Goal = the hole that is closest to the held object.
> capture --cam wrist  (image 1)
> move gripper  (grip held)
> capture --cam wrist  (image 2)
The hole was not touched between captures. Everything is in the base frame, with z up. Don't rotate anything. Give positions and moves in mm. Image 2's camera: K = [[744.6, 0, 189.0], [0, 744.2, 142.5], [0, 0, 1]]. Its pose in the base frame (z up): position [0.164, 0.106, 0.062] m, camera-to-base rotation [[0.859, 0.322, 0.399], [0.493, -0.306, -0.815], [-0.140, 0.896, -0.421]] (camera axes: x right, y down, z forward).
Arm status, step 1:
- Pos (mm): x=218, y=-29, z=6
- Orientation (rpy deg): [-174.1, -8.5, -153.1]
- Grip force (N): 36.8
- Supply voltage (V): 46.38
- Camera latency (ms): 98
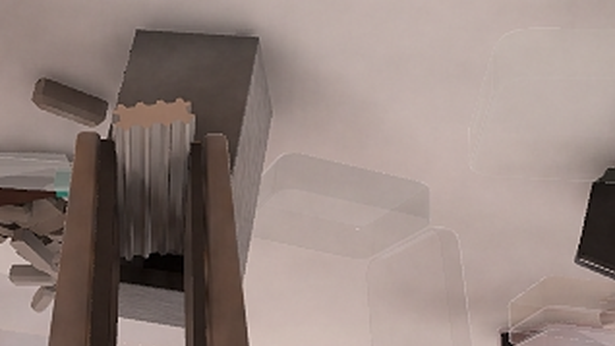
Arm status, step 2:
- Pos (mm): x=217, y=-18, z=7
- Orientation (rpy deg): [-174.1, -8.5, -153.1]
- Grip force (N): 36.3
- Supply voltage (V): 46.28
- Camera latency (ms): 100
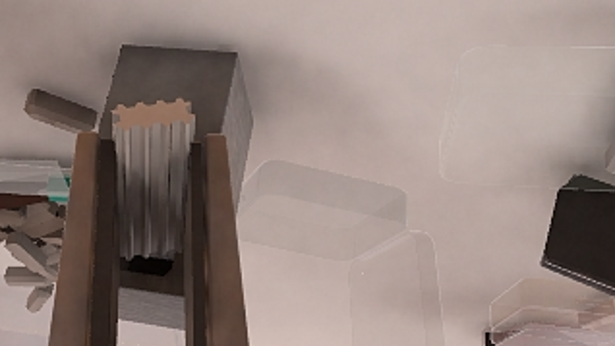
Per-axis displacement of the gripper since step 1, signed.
x=-1, y=11, z=1
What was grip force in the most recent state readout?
36.3 N
